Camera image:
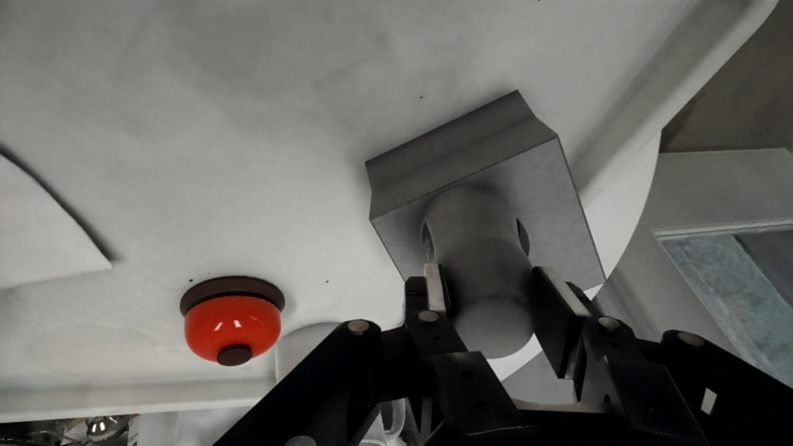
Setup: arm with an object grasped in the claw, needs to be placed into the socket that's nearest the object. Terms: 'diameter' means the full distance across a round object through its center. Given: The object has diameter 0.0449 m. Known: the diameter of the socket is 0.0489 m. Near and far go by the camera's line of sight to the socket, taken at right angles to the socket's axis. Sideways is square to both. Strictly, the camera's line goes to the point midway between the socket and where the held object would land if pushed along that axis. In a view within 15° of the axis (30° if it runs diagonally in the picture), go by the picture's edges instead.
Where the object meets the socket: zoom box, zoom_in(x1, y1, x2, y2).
zoom_in(330, 40, 650, 360)
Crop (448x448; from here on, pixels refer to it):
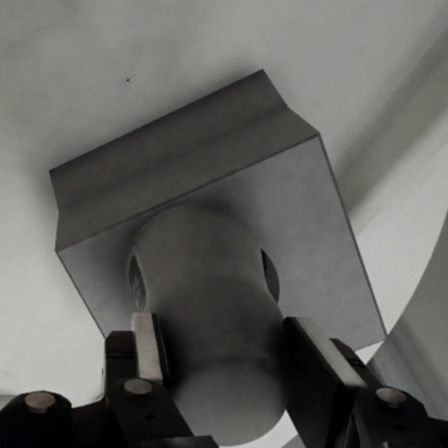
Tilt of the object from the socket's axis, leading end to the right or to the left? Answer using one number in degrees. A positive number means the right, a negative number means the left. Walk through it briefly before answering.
Leading end at (193, 266)
50 mm back along its center line: (216, 356)
If it were straight, that would be at (221, 352)
The difference has a component of 5.7 px to the left
At about 3.86 px/mm, that's 5.7 / 3.86 = 1.5 mm
Its rear end leans asin(1.5 / 50) = 2° that way, so its leading end points to the right
=> 2
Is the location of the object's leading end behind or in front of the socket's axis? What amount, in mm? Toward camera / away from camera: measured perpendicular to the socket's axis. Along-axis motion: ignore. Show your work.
Leading end at (193, 266), socket at (207, 297)
Gap along the axis ≈ 1.0 mm
Pushed straight in, it lands at (192, 265)
Its miss has a component of 34.9 px toward the viewer
Scale that way ≈ 2.59 px/mm
Offset = 34.9 / 2.59 = 13.5 mm
=> in front, 13.5 mm
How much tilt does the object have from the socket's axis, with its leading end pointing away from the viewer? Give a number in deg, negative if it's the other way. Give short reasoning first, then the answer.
Leading end at (193, 266)
50 mm back along its center line: (216, 356)
If it were straight, that would be at (221, 352)
The difference has a component of 2.0 px away from the viewer
At about 3.15 px/mm, that's 2.0 / 3.15 = 0.6 mm
Its rear end leans asin(0.6 / 50) = 1° that way, so its leading end points toward the viewer
=> -1
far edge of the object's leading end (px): (211, 320)
